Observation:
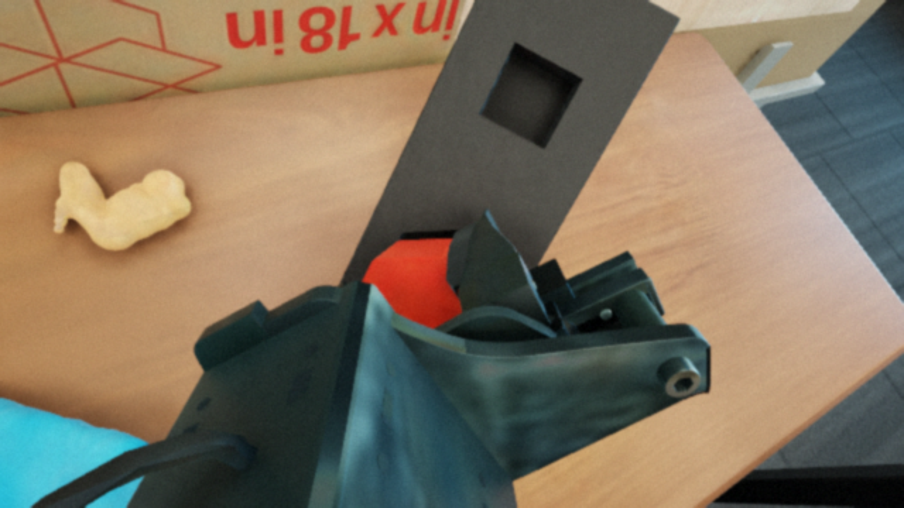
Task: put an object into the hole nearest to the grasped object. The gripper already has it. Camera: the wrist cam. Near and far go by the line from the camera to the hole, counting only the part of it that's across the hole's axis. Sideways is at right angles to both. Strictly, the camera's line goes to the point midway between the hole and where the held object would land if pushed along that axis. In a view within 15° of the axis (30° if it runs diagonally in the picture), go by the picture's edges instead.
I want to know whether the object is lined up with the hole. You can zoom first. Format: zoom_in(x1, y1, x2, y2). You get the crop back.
zoom_in(330, 160, 540, 370)
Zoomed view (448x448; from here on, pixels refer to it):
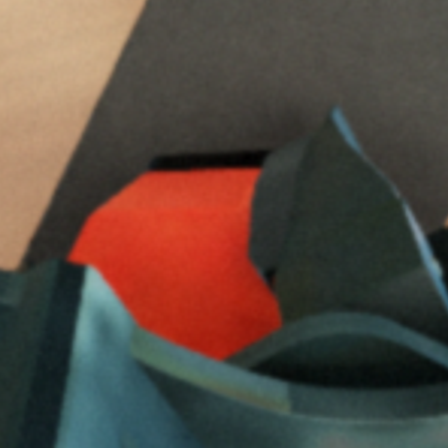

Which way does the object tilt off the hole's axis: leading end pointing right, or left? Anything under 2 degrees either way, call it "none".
Right

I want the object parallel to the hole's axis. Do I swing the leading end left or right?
Left

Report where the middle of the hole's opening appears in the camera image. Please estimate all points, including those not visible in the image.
[222, 253]

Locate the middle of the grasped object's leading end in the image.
[214, 275]

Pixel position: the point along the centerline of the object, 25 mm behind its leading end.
[180, 332]

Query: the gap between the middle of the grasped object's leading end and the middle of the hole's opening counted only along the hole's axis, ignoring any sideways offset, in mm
11.3 mm

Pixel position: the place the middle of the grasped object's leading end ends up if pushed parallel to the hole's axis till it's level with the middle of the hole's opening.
[223, 253]
